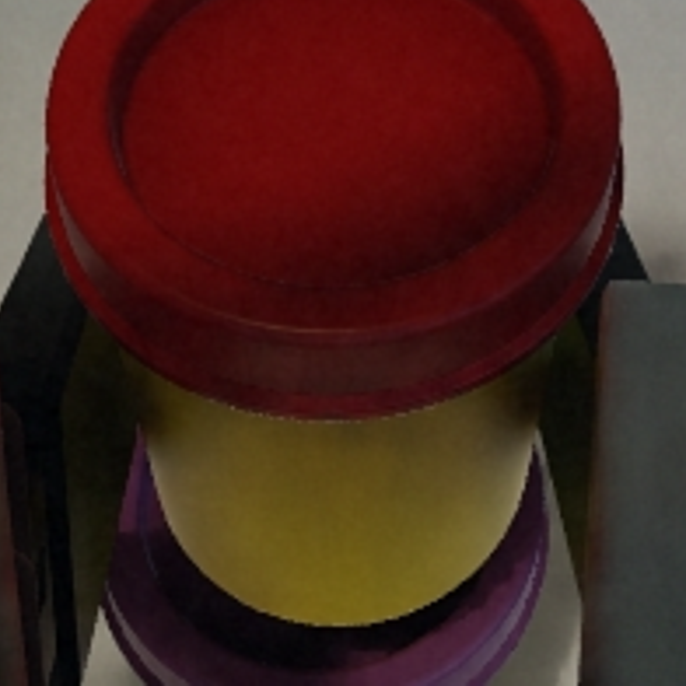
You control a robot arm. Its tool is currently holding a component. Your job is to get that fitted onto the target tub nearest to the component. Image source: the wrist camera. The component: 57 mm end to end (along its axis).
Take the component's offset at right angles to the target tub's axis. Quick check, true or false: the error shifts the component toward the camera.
True
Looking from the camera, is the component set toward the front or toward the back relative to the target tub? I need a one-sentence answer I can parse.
It is set toward the front.
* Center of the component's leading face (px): [342, 448]
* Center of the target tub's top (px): [321, 487]
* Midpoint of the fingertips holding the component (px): [341, 307]
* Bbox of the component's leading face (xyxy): [155, 289, 526, 631]
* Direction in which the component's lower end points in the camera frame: [-0.05, 0.65, 0.76]
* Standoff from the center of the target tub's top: 14.3 mm
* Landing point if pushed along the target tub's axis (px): [344, 515]
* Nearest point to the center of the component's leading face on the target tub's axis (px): [318, 419]
